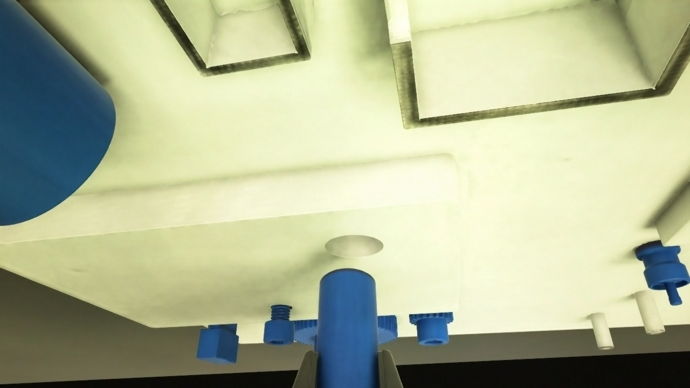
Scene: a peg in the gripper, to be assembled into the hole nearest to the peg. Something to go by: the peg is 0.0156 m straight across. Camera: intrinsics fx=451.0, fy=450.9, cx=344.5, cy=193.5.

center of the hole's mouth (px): (354, 247)
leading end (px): (347, 283)
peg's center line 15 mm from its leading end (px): (347, 333)
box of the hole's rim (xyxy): [325, 235, 383, 257]
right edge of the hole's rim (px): (383, 247)
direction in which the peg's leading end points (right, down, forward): [0.00, -0.71, 0.71]
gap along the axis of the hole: 12 mm
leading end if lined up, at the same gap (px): (354, 286)
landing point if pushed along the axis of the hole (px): (347, 243)
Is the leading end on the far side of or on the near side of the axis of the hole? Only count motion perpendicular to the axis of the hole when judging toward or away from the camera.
near side
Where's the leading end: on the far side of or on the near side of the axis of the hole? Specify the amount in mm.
near side, 3 mm
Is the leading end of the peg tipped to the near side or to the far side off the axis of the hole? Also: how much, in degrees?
far side, 16°
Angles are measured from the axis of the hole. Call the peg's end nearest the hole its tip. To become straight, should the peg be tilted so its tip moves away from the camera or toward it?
It should be tilted so its tip moves toward the camera.
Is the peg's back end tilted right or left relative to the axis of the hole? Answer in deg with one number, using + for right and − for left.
0
